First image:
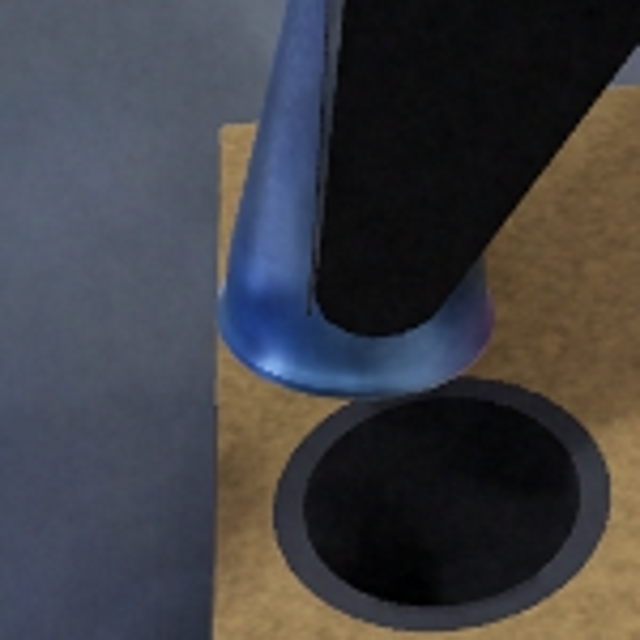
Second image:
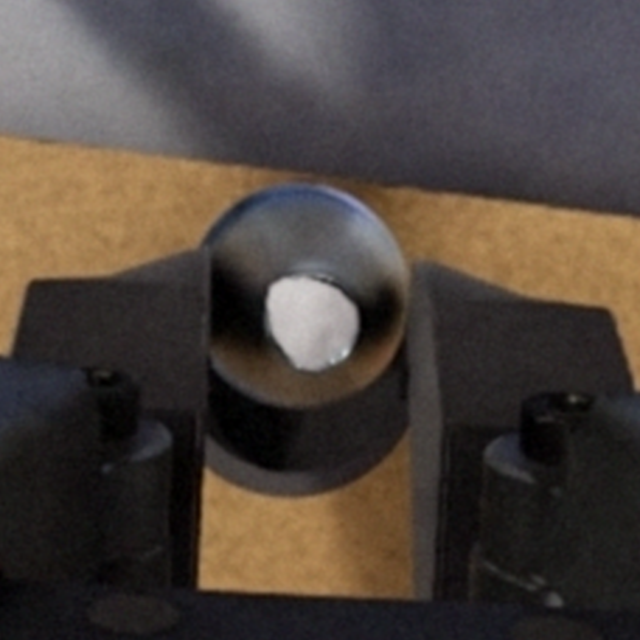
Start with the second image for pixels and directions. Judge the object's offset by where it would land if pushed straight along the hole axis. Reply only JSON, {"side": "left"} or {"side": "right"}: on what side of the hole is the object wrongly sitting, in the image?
{"side": "right"}
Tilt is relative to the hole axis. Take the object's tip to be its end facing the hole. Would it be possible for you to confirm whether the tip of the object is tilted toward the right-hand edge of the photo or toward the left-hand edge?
It is tilted toward the left-hand edge.
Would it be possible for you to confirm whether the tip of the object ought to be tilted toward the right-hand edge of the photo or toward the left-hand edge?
It ought to be tilted toward the right-hand edge.
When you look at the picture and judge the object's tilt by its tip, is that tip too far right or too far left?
The tip is too far left.
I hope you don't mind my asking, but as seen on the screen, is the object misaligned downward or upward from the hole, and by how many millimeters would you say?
Upward, 3.9 mm
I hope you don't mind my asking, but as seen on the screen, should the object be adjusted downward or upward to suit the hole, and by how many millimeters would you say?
Downward, 3.9 mm
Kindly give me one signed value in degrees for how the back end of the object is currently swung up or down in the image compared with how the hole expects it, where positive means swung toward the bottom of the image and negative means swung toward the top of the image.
+8.8°
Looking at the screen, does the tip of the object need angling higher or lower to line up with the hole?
Lower
